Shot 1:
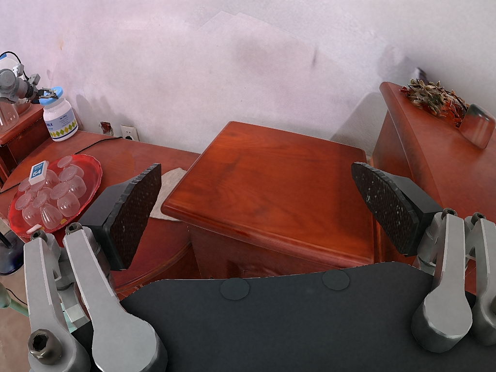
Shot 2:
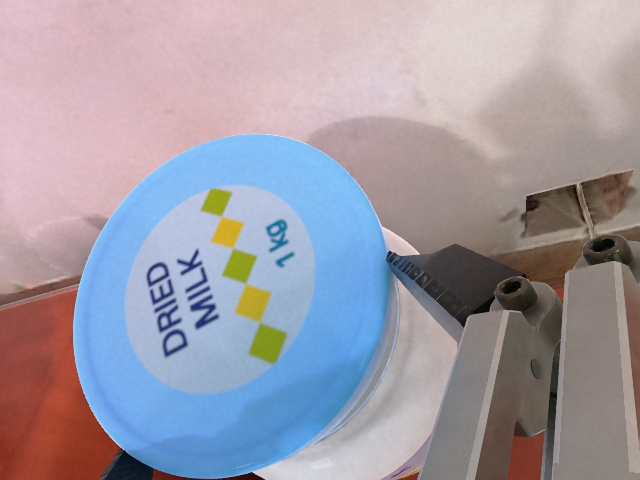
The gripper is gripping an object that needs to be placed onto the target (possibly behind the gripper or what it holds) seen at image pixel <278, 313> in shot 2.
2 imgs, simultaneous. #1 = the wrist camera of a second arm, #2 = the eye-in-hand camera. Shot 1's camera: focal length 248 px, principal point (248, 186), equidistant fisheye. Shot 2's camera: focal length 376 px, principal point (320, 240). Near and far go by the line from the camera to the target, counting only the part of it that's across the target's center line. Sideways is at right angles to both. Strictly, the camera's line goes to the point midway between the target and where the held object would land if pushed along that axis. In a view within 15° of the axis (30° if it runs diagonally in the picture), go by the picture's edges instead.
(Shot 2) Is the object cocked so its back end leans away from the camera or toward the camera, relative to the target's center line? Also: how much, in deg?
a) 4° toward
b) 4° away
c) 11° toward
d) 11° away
c
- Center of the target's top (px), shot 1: (54, 103)
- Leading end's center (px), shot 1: (51, 97)
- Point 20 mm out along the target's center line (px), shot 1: (52, 99)
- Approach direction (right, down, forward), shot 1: [-0.01, 0.72, 0.69]
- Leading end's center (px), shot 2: (236, 289)
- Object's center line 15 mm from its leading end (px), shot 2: (215, 280)
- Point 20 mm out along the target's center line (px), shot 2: (254, 298)
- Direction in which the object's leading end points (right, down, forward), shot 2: [0.28, 0.34, 0.90]
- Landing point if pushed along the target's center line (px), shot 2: (277, 314)
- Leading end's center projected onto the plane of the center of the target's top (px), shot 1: (54, 103)
